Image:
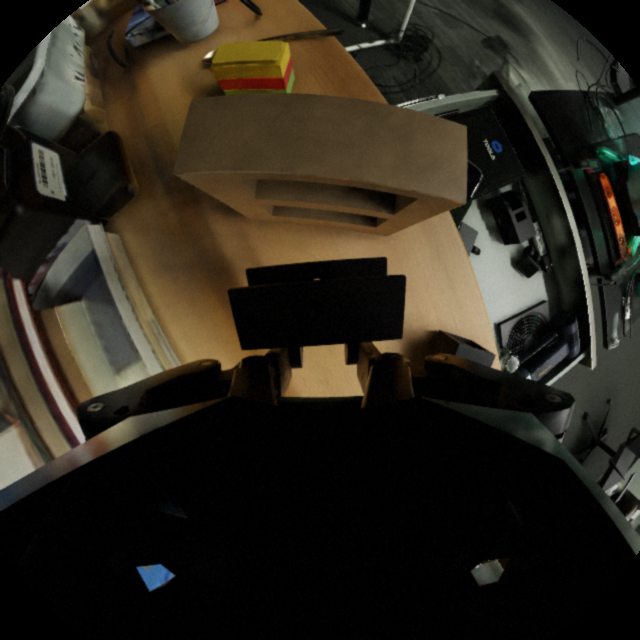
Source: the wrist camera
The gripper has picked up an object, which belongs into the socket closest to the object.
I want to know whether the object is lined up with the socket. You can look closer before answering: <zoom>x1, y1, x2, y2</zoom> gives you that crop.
<zoom>130, 70, 460, 400</zoom>
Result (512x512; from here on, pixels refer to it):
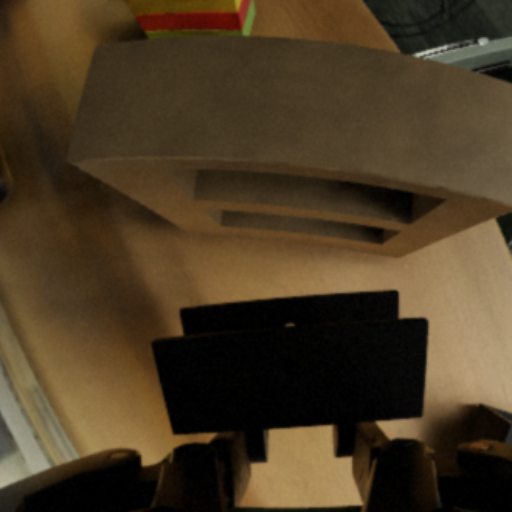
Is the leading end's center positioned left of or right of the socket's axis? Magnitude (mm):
Left, 0.1 mm
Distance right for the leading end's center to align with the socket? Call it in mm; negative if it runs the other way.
+0.1
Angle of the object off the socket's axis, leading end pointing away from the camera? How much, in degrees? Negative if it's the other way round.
-15
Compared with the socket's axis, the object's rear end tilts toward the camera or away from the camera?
Away
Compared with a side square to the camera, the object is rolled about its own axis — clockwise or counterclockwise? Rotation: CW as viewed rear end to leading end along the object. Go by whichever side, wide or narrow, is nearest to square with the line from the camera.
Counterclockwise
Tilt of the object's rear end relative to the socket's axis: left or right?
Right
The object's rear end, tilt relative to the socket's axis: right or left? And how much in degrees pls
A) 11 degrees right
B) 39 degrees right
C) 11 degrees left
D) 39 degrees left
A
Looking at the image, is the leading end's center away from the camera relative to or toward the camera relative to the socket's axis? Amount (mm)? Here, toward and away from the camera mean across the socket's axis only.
Toward, 2.8 mm
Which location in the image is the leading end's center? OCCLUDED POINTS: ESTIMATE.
(287, 311)
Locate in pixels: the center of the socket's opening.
(302, 194)
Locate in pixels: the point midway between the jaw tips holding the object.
(300, 445)
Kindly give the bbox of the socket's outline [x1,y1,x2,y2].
[158, 167, 447, 224]
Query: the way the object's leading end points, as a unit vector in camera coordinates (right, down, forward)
[-0.08, -0.89, -0.44]
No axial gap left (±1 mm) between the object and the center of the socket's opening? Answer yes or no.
No
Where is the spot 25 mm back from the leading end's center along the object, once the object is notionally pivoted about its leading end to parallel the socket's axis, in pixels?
(278, 392)
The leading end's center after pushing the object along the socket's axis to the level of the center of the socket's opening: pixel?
(302, 191)
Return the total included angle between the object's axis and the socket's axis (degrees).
19 degrees
